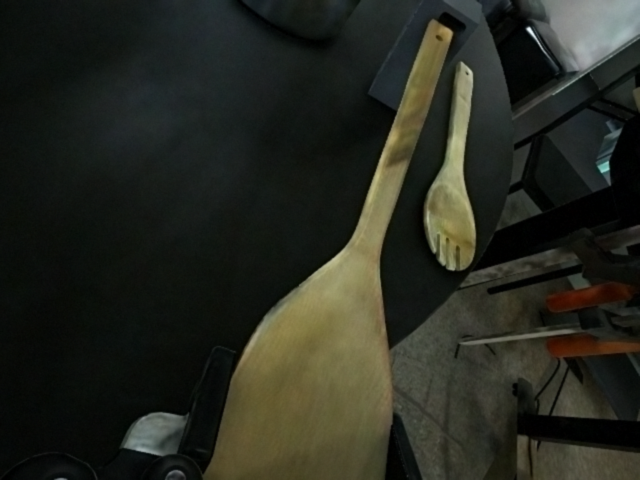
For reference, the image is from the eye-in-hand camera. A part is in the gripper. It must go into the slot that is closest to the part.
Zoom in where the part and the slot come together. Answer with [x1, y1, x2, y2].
[400, 0, 500, 100]
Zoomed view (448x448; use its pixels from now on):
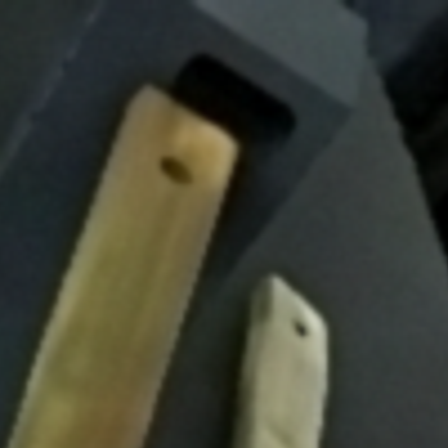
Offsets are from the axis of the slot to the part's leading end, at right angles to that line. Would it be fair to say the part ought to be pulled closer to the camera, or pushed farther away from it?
pulled
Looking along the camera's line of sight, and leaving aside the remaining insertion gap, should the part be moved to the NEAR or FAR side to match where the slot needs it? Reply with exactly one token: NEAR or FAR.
NEAR
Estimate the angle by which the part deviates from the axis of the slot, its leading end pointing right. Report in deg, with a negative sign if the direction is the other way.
1
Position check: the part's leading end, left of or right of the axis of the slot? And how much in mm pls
6.5 mm left
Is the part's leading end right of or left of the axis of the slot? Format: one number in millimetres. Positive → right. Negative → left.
-6.5
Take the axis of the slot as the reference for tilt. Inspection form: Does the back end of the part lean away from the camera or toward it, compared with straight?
The back end leans 4° away from the camera.
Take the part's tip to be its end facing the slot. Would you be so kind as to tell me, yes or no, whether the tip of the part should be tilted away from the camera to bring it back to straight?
Yes
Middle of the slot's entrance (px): (230, 111)
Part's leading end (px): (182, 128)
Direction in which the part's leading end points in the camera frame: [0.34, -0.79, 0.50]
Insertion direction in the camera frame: [0.32, -0.77, 0.56]
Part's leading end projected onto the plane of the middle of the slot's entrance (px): (185, 118)
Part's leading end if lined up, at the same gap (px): (228, 121)
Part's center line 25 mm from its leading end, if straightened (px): (162, 197)
